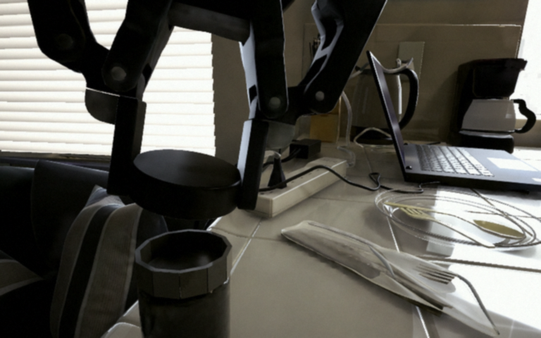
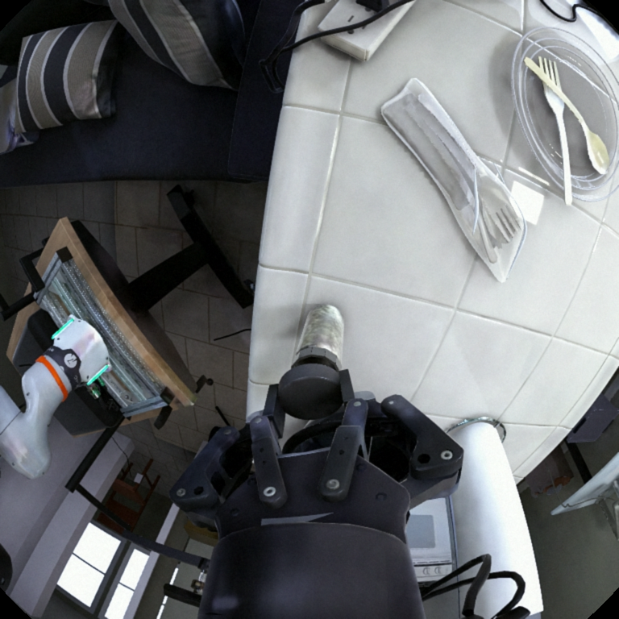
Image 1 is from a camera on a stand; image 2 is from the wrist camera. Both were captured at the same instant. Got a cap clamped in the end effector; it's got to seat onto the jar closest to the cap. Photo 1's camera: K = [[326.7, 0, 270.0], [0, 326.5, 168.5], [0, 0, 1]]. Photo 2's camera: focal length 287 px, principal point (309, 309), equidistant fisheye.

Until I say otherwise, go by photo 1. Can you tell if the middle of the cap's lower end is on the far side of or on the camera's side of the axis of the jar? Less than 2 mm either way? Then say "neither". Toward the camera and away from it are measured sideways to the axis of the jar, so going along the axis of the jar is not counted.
Far side
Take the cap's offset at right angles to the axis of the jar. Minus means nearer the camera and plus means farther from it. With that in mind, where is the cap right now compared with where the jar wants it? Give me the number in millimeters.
+6.7 mm
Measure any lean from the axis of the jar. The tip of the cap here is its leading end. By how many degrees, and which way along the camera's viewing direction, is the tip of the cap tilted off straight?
7° away from the camera
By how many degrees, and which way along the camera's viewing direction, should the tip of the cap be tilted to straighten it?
7° toward the camera
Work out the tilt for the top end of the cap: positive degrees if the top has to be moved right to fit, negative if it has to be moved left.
-10°
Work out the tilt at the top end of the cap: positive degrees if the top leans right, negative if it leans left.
+10°
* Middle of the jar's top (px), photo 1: (184, 247)
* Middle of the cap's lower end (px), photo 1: (185, 194)
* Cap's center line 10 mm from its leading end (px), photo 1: (188, 172)
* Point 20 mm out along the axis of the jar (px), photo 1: (182, 202)
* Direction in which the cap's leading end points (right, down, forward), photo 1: [-0.22, 0.93, 0.30]
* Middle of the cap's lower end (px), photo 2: (310, 387)
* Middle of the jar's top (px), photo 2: (315, 375)
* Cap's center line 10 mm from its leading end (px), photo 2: (311, 397)
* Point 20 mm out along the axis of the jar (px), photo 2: (312, 392)
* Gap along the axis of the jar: 21.3 mm
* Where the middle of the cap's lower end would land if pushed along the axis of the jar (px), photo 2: (314, 368)
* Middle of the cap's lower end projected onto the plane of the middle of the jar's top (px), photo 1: (187, 240)
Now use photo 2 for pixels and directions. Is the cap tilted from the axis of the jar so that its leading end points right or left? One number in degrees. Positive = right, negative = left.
-12
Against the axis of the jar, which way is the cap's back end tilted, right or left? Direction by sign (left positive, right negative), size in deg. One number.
-12
